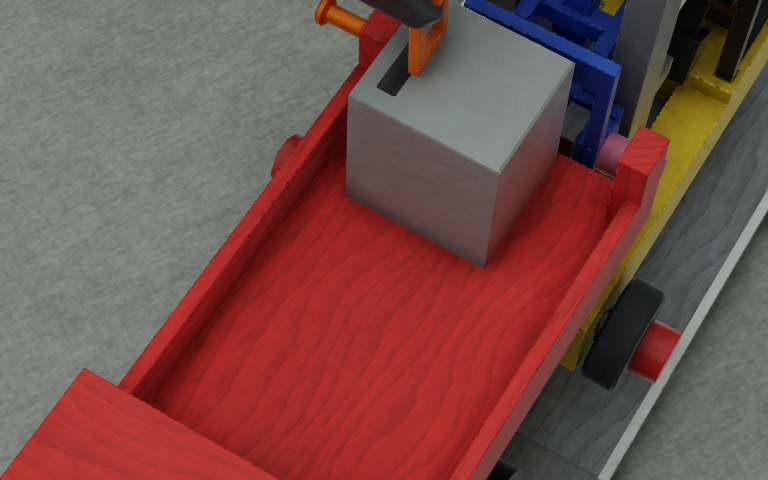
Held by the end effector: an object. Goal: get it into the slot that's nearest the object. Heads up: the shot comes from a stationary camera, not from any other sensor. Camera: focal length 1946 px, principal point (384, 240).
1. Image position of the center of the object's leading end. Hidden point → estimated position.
(427, 52)
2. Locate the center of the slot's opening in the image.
(404, 66)
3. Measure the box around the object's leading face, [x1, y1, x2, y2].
[407, 26, 447, 78]
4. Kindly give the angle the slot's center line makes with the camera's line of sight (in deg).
34.4°
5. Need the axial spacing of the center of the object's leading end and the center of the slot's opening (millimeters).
1 mm
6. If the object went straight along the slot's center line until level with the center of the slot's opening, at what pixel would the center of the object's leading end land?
(427, 54)
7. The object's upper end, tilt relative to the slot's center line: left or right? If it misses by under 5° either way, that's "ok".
ok
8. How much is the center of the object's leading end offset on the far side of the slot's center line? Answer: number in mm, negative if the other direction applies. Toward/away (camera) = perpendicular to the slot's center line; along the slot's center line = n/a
4
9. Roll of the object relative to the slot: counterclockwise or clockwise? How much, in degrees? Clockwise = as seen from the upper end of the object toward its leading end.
counterclockwise, 4.2°
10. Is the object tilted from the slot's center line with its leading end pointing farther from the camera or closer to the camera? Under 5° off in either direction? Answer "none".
none
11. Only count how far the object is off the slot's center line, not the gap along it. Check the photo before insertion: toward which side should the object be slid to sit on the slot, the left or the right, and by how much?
The left, 5 mm
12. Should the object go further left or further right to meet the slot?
left
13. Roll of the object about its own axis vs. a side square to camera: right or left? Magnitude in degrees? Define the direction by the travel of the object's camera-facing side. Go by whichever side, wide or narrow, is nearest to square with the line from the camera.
left, 24.3°
